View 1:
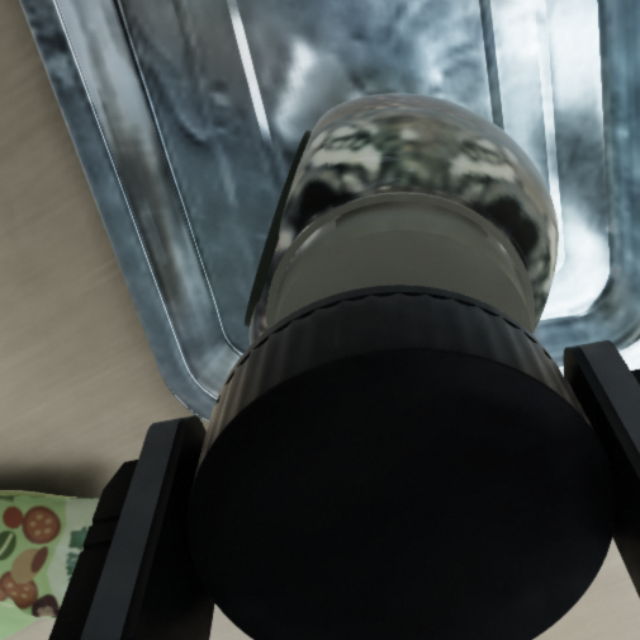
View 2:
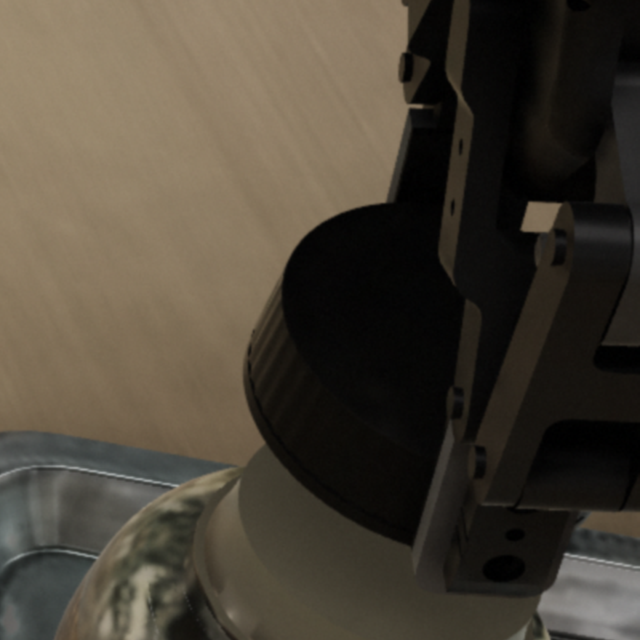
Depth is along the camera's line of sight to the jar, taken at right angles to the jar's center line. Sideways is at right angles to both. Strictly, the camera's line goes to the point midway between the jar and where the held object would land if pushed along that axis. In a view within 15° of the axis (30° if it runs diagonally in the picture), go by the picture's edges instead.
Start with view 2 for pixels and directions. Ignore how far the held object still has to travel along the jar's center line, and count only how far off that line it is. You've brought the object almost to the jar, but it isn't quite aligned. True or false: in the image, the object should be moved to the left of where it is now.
False
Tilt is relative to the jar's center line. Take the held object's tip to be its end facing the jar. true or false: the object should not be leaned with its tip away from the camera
true
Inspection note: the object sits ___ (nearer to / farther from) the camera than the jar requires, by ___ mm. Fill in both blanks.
Farther from, 1 mm
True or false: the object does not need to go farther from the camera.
True
